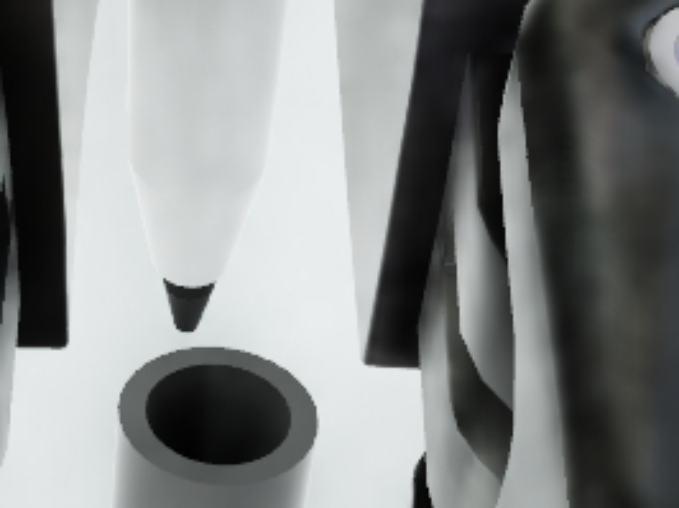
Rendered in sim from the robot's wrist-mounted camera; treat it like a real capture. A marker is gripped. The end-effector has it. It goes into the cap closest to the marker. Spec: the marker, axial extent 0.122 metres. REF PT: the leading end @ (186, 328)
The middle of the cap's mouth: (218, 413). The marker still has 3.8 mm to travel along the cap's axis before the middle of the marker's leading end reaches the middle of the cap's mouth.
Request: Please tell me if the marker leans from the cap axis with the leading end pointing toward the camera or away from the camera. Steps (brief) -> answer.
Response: Leading end at (186, 328)
20 mm back along its center line: (200, 112)
If it were straight, that would be at (212, 68)
The difference has a component of 38.9 px toward the camera
At about 9.4 px/mm, that's 38.9 / 9.4 = 4.1 mm
Its tail end leans asin(4.1 / 20) = 12° that way, so its leading end points away from the camera
Final answer: away

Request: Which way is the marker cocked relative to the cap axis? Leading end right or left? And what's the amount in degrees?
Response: right, 1°

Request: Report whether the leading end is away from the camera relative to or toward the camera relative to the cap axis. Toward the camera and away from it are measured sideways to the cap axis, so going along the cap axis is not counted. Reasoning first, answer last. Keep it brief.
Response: Leading end at (186, 328), cap at (218, 413)
Gap along the axis ≈ 3.8 mm
Pushed straight in, it lands at (181, 372)
Its miss has a component of 36.5 px away from the camera
Scale that way ≈ 10.45 px/mm
Offset = 36.5 / 10.45 = 3.5 mm
Final answer: away

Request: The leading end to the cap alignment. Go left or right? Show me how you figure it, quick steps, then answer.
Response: Leading end at (186, 328), cap at (218, 413)
Gap along the axis ≈ 3.8 mm
Pushed straight in, it lands at (181, 372)
Its miss has a component of 40.9 px left
Scale that way ≈ 15.43 px/mm
Offset = 40.9 / 15.43 = 2.7 mm
Final answer: right
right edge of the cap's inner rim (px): (291, 421)
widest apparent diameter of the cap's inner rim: 146 px
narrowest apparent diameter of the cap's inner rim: 100 px
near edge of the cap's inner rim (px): (213, 465)
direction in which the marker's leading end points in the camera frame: [-0.04, 0.71, 0.70]
